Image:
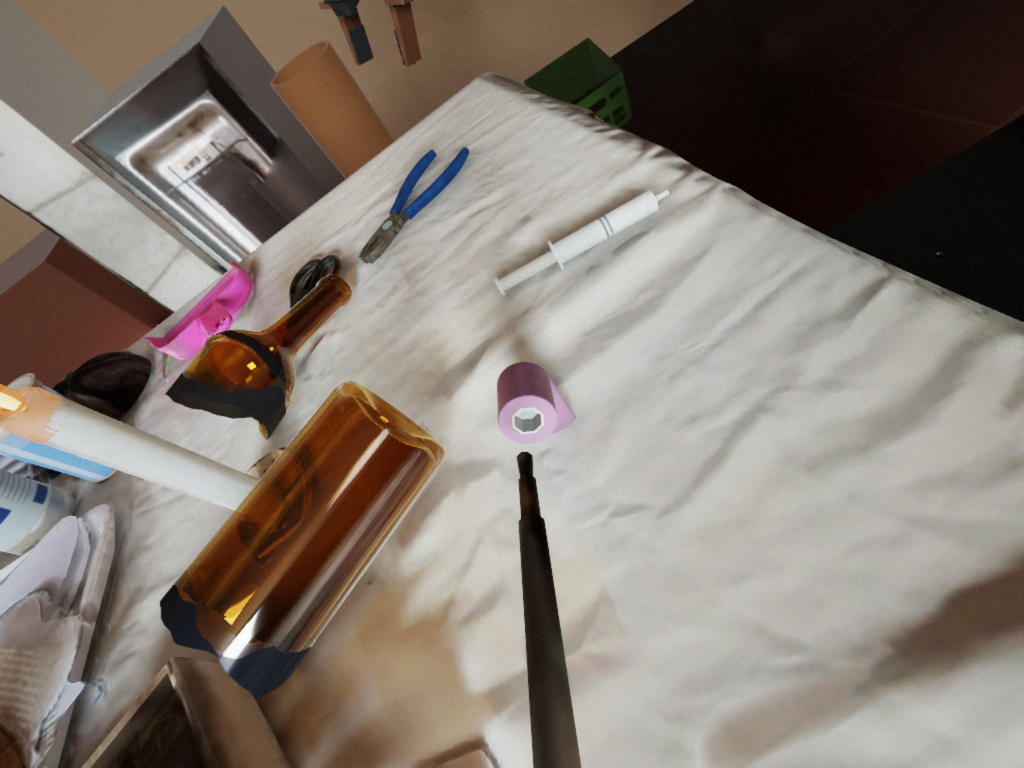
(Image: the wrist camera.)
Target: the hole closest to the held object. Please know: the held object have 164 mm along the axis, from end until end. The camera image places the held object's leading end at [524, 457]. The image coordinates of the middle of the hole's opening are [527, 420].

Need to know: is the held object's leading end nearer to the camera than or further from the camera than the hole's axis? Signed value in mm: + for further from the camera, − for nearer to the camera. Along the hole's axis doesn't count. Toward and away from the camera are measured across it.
0.0
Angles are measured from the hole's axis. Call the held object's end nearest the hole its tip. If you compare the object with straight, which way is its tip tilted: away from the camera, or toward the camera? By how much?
Away from the camera, 13 degrees
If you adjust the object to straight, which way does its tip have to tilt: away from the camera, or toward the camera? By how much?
Toward the camera, 13 degrees
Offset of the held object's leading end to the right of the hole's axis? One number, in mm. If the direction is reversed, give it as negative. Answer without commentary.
-3.2
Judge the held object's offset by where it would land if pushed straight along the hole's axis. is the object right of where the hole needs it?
no
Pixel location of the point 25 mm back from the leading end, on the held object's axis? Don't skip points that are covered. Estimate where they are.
[527, 489]
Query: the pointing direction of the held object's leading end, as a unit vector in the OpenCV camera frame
[-0.02, -0.31, 0.95]
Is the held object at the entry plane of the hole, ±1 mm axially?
No
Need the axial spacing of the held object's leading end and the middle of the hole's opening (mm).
25.4
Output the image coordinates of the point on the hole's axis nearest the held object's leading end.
[532, 456]
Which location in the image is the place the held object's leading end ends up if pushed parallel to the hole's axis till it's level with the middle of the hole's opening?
[520, 421]
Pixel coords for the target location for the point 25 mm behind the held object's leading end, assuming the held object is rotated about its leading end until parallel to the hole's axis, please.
[529, 501]
